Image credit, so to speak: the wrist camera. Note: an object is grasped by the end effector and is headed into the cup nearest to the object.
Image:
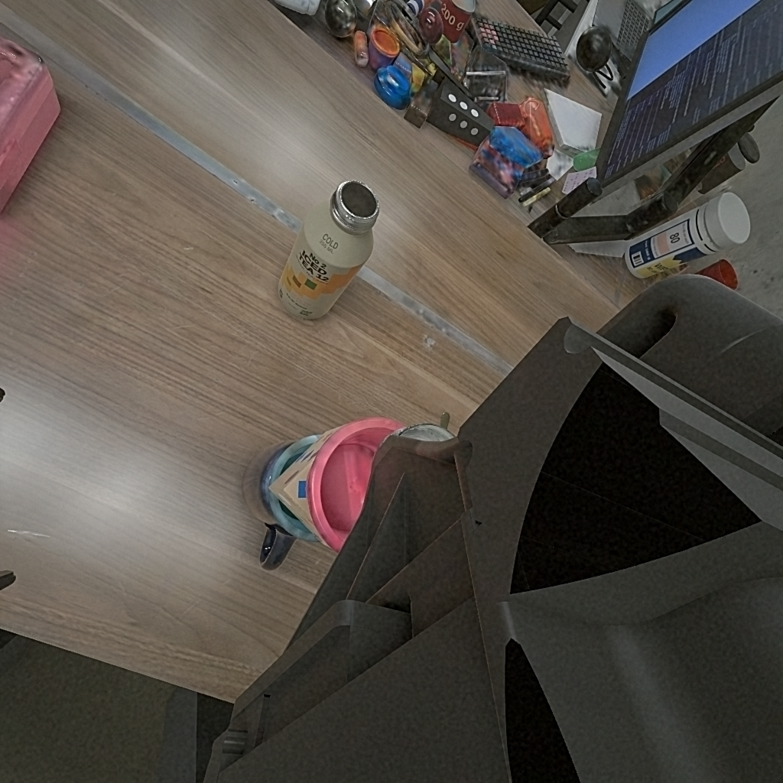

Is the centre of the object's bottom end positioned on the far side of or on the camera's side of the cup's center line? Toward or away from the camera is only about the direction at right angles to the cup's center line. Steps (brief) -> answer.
Leading end at (411, 472), cup at (379, 488)
Gap along the axis ≈ 38.4 mm
Pushed straight in, it lands at (375, 473)
Its miss has a component of 5.3 px towards the camera
Scale that way ≈ 1.86 px/mm
Offset = 5.3 / 1.86 = 2.8 mm
Answer: Camera's side

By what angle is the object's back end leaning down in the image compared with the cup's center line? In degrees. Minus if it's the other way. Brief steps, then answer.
Leading end at (411, 472)
10 mm back along its center line: (423, 472)
If it were straight, that would be at (423, 471)
The difference has a component of 0.9 px down in the image
At about 2.63 px/mm, that's 0.9 / 2.63 = 0.3 mm
Its back end leans asin(0.3 / 10) = 2° that way, so its leading end points up in the image
Answer: 2

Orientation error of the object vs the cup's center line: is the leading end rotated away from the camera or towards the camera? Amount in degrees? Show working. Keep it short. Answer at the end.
If it were straight, the object would be seen about 28° from end-on
It's seen about 27° from end-on
Its back end leans 28 - 27 = 1° towards the camera, so its leading end points away from the camera
Answer: 1° away

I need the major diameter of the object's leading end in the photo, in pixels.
92

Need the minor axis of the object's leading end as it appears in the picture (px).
80

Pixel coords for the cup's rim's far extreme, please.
(432, 488)

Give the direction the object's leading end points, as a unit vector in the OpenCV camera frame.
[-0.41, 0.16, 0.90]

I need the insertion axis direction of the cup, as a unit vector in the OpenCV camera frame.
[-0.42, 0.19, 0.88]
